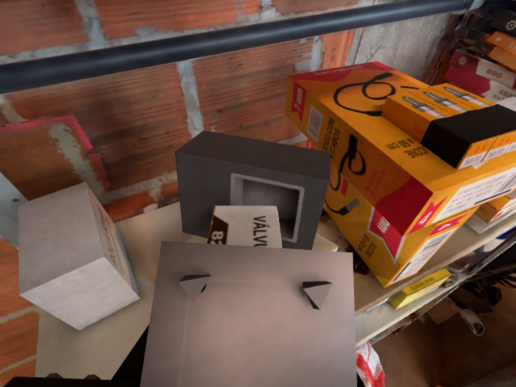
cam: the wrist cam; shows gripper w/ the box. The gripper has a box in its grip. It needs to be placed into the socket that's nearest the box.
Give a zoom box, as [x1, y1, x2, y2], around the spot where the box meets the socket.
[190, 150, 330, 290]
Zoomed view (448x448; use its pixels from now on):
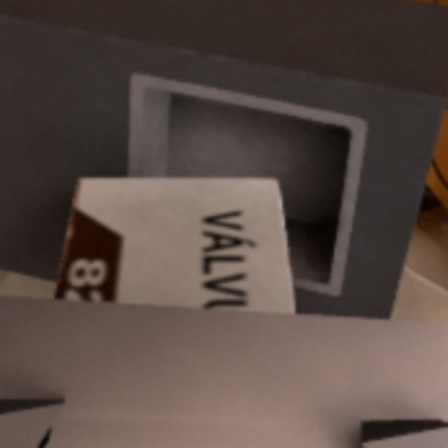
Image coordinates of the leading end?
[184, 250]
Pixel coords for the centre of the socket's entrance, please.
[240, 190]
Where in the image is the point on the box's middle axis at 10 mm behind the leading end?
[182, 286]
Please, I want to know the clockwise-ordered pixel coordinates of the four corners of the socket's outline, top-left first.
[143, 86], [360, 128], [328, 285], [137, 242]
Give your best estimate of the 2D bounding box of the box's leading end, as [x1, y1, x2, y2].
[77, 175, 286, 318]
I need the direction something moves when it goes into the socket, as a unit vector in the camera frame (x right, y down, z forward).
[0.24, -0.51, 0.83]
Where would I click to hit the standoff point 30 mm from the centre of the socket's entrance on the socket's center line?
[201, 288]
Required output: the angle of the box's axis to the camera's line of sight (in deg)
39
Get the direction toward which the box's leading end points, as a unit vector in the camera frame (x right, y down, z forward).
[-0.01, -0.53, 0.85]
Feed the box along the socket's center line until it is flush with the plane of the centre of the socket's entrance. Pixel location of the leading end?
[206, 202]
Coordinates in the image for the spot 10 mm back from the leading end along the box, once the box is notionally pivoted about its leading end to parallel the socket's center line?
[169, 285]
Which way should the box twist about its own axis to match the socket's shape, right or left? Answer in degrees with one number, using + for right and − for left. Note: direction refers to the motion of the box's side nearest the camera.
5
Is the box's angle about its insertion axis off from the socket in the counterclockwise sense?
Yes.
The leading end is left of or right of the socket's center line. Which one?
Left
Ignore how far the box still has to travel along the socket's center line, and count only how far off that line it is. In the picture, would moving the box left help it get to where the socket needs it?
No
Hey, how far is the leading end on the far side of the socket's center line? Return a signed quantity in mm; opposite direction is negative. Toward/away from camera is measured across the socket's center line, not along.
6.3
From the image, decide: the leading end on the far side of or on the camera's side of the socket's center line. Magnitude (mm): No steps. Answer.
6.3 mm to the far side
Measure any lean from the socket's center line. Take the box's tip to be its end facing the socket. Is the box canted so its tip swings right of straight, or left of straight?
Left
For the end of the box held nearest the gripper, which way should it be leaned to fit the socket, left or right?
left
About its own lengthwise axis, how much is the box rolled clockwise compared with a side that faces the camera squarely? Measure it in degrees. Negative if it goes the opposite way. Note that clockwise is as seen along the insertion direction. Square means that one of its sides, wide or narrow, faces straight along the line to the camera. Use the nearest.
-3
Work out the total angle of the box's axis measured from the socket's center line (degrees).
14
